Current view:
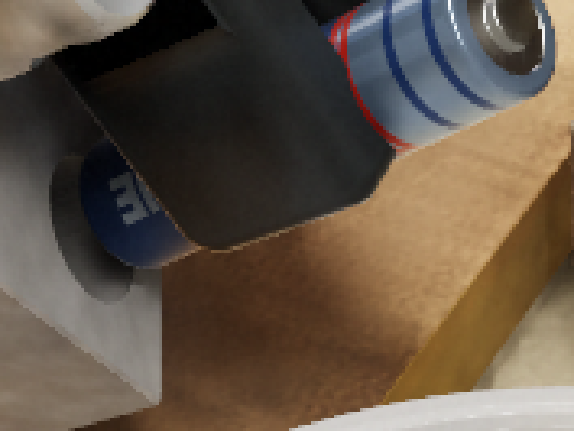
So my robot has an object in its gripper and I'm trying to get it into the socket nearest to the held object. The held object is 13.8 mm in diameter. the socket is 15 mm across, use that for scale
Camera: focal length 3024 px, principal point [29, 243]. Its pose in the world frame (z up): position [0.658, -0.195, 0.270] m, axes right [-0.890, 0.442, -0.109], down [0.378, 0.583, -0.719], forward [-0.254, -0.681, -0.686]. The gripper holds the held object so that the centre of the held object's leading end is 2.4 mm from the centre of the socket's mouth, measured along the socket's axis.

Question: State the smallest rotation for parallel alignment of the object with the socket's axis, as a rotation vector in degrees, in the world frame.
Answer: [-5, -14, 8]
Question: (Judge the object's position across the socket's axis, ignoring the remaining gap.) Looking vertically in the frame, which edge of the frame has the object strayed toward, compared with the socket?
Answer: The top edge
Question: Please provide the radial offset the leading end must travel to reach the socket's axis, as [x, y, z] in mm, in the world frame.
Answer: [3.1, 2.9, 1.5]
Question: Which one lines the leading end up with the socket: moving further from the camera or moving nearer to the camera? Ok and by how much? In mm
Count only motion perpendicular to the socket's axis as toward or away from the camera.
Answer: nearer, 4.4 mm
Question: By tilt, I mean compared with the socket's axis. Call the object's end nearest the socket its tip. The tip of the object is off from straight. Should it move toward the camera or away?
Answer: toward
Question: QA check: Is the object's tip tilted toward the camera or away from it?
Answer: The tip is tilted 16.0° away from the camera.
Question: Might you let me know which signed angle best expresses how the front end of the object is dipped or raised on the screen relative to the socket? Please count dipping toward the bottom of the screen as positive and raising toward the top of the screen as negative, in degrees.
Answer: +5.7°
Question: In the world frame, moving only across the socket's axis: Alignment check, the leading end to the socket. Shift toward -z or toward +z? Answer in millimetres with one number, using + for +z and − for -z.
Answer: 1.5
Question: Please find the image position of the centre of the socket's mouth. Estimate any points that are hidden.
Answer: [92, 229]
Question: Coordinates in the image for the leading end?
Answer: [129, 203]
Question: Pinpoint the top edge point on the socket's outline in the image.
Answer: [68, 154]
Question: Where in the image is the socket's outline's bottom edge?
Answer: [116, 303]
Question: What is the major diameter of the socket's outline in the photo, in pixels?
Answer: 155 px
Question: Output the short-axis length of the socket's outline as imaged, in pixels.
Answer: 74 px
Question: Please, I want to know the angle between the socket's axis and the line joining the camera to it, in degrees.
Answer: 61.6 deg
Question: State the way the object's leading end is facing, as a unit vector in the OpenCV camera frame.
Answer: [-0.63, 0.31, 0.71]
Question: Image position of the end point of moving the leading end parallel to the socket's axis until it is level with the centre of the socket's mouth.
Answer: [108, 210]
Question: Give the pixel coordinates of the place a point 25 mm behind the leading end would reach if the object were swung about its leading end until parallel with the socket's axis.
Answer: [355, 130]
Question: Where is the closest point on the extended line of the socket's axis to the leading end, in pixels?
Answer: [113, 222]
